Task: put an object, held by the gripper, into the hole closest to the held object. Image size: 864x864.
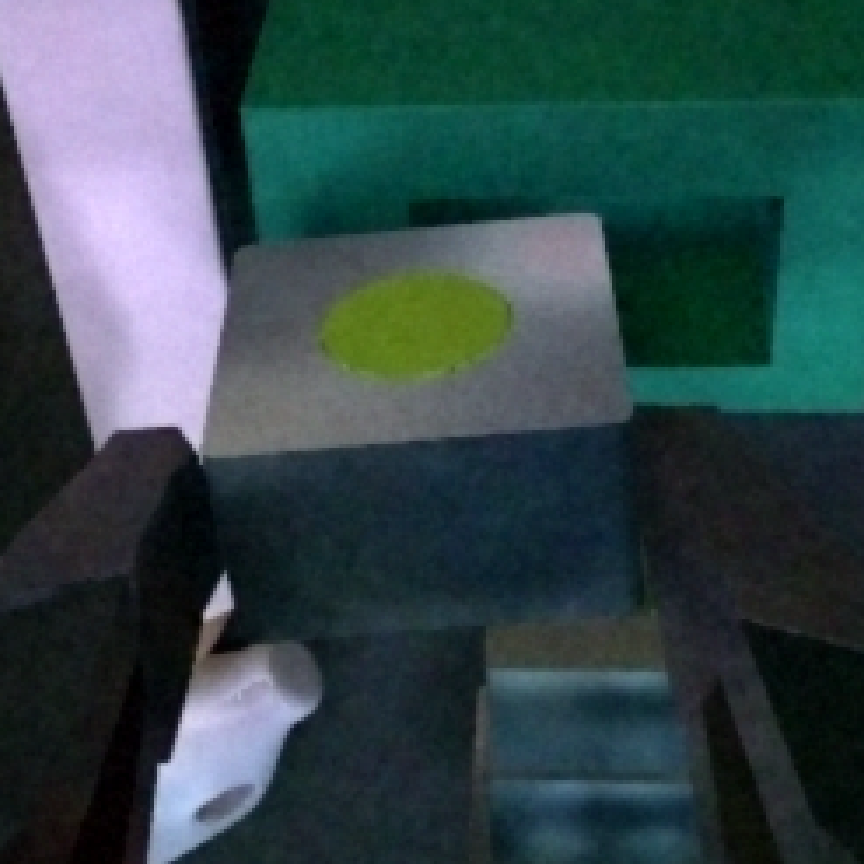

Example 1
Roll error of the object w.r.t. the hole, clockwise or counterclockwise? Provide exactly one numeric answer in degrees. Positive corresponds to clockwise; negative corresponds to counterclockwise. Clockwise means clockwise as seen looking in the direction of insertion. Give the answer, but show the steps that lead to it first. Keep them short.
Across its leading end, its midline runs from (252, 332) to (604, 299)
Matched to the hole, that would run from (251, 324) to (604, 307)
So it's rolled about 3° counterclockwise
=> -3
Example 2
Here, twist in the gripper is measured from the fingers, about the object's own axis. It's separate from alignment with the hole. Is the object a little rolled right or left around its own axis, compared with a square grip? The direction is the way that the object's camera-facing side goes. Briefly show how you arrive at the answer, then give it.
Across its leading end, its midline runs from (252, 332) to (604, 299)
Square in the fingers, that would run from (250, 315) to (604, 316)
So it's rolled about 6° left
=> Left
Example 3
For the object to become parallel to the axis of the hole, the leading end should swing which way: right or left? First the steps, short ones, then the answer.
Leading end at (427, 316)
30 mm back along its center line: (427, 488)
If it were straight, that would be at (405, 515)
The difference has a component of 21.7 px right
At about 10.79 px/mm, that's 21.7 / 10.79 = 2.0 mm
Its back end leans asin(2.0 / 30) = 4° that way, so its leading end points left
=> Right
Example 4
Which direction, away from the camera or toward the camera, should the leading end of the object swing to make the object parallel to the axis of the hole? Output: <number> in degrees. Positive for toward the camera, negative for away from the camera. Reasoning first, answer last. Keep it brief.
Leading end at (427, 316)
30 mm back along its center line: (427, 488)
If it were straight, that would be at (405, 515)
The difference has a component of 26.1 px toward the camera
At about 7.77 px/mm, that's 26.1 / 7.77 = 3.4 mm
Its back end leans asin(3.4 / 30) = 7° that way, so its leading end points away from the camera
=> +7
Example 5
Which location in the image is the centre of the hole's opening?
(594, 285)
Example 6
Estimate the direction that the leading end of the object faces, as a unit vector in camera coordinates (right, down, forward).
[0.02, -0.52, 0.85]
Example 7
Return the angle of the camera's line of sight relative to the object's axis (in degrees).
32
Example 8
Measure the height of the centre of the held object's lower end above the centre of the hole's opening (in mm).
6.6
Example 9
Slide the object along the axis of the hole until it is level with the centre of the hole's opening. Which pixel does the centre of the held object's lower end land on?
(431, 278)
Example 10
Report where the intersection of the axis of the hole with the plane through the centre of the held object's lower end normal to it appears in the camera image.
(594, 323)
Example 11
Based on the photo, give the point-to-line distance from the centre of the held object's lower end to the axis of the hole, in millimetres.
17.7
